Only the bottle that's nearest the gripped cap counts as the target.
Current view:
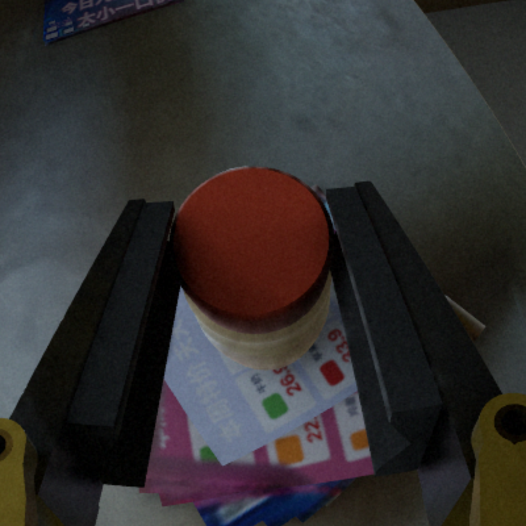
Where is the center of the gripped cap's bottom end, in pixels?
(255, 262)
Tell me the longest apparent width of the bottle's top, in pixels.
119
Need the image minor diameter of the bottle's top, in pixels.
103
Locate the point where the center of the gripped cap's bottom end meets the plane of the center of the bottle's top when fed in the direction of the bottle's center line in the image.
(257, 269)
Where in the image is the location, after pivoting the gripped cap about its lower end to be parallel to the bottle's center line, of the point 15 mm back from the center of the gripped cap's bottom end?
(251, 240)
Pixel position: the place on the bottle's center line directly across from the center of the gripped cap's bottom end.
(243, 207)
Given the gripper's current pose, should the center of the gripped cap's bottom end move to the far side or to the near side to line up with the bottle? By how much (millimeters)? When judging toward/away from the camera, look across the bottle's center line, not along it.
18 mm to the far side
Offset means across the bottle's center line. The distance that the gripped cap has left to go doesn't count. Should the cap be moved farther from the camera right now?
Yes
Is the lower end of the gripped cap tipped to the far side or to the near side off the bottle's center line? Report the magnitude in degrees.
4° to the far side
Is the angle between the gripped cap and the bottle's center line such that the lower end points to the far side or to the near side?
far side
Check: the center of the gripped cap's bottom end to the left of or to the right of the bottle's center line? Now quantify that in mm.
0 mm
